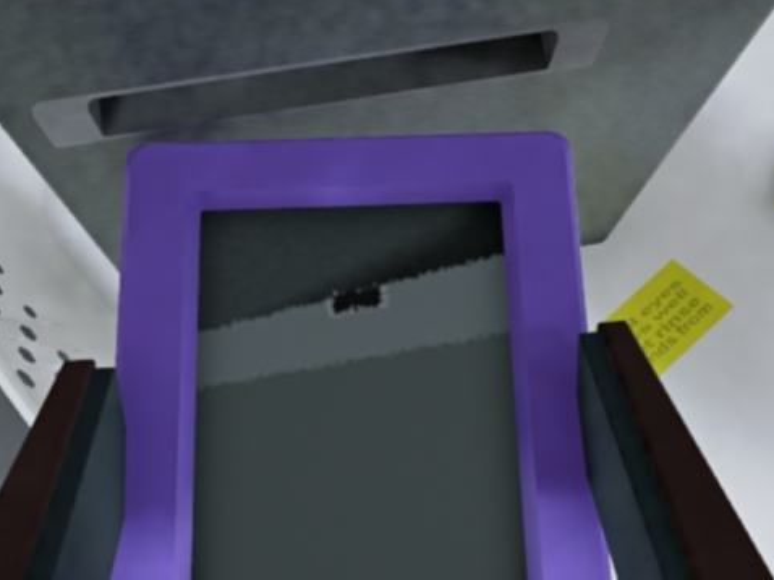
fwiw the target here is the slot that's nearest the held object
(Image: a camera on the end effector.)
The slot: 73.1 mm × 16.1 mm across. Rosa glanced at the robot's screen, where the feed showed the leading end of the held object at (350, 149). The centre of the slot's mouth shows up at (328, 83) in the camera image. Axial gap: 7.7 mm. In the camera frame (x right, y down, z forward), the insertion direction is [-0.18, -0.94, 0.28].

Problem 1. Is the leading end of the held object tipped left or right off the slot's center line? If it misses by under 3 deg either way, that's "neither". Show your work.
Leading end at (350, 149)
50 mm back along its center line: (357, 457)
If it were straight, that would be at (404, 456)
The difference has a component of 46.2 px left
At about 6.69 px/mm, that's 46.2 / 6.69 = 6.9 mm
Its back end leans asin(6.9 / 50) = 8° that way, so its leading end points right
So: right

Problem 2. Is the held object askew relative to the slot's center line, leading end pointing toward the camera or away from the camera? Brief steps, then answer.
If it were straight, the held object would be seen about 71° from end-on
It's seen about 66° from end-on
Its back end leans 71 - 66 = 5° toward the camera, so its leading end points away from the camera
So: away

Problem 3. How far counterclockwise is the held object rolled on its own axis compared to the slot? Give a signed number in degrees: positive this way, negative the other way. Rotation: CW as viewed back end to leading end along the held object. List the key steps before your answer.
Across its leading end, its midline runs from (133, 155) to (564, 142)
Matched to the slot, that would run from (132, 154) to (564, 144)
So it's rolled about 1° counterclockwise
So: 1

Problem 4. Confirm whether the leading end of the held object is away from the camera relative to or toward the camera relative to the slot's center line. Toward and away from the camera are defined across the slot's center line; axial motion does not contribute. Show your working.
Leading end at (350, 149), slot at (328, 83)
Gap along the axis ≈ 7.7 mm
Pushed straight in, it lands at (342, 105)
Its miss has a component of 23.5 px away from the camera
Scale that way ≈ 2.28 px/mm
Offset = 23.5 / 2.28 = 10.3 mm
So: away

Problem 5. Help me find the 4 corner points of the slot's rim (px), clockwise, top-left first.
(81, 100), (562, 28), (547, 69), (103, 137)

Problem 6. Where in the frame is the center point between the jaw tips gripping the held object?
(352, 378)

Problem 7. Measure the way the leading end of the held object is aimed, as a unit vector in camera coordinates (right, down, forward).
[-0.05, -0.93, 0.37]
